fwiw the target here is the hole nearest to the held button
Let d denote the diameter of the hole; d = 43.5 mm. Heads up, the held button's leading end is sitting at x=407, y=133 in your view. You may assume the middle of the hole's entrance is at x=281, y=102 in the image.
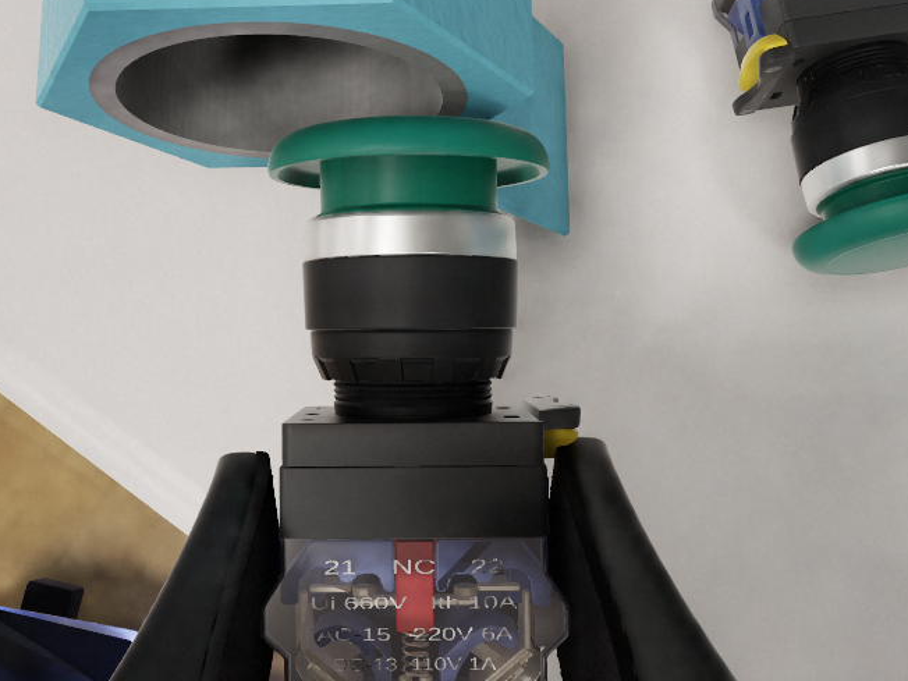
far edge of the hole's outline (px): x=289, y=152
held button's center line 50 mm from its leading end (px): x=411, y=501
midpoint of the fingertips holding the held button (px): x=412, y=490
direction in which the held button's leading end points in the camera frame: [-0.01, -1.00, 0.04]
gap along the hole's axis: 3.5 mm
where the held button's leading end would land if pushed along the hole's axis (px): x=407, y=108
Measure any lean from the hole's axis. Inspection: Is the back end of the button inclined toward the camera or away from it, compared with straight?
The back end is inclined 9° away from the camera.
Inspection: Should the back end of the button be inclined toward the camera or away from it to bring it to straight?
The back end should be inclined 9° toward the camera.
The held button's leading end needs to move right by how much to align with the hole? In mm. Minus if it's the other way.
-17.2
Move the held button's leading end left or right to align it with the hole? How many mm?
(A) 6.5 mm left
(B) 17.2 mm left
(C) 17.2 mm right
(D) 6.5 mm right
B
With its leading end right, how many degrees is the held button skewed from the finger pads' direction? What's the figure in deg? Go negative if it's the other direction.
+1
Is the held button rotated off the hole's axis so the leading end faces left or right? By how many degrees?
left, 1°
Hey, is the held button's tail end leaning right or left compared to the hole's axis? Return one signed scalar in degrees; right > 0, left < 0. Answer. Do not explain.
+1
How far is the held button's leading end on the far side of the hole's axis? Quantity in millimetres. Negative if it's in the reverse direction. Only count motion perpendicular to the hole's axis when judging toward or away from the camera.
+1.7
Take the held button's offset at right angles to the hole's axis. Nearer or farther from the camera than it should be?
farther
